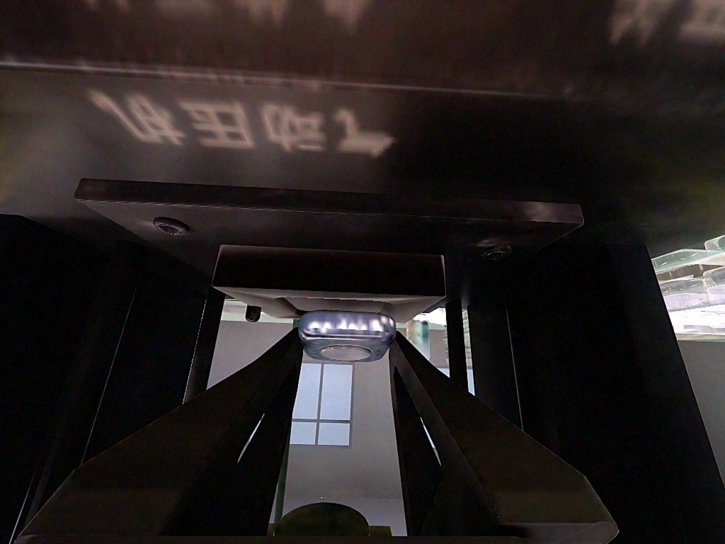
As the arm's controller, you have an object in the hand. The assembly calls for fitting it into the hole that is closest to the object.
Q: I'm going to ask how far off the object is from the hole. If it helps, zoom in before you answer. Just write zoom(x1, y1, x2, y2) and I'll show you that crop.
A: zoom(220, 150, 530, 460)
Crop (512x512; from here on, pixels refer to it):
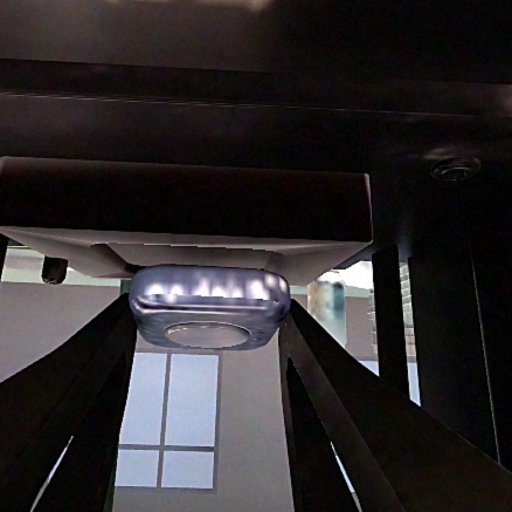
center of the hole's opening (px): [191, 265]
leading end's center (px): [209, 295]
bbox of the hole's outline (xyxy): [80, 241, 289, 280]
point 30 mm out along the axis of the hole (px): [184, 378]
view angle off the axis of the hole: 81 deg
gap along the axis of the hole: 9 mm
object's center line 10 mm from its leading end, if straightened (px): [207, 334]
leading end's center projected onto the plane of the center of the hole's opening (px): [210, 264]

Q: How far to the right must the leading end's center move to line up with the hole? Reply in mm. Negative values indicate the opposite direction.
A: -5

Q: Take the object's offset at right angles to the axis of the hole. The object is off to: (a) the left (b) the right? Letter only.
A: b

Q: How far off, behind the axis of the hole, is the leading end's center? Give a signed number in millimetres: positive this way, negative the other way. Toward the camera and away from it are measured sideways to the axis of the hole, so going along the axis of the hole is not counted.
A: -3

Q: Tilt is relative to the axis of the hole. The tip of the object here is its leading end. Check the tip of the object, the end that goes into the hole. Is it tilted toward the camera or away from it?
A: Away from it

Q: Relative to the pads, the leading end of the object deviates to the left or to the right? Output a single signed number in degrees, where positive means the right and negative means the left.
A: 0
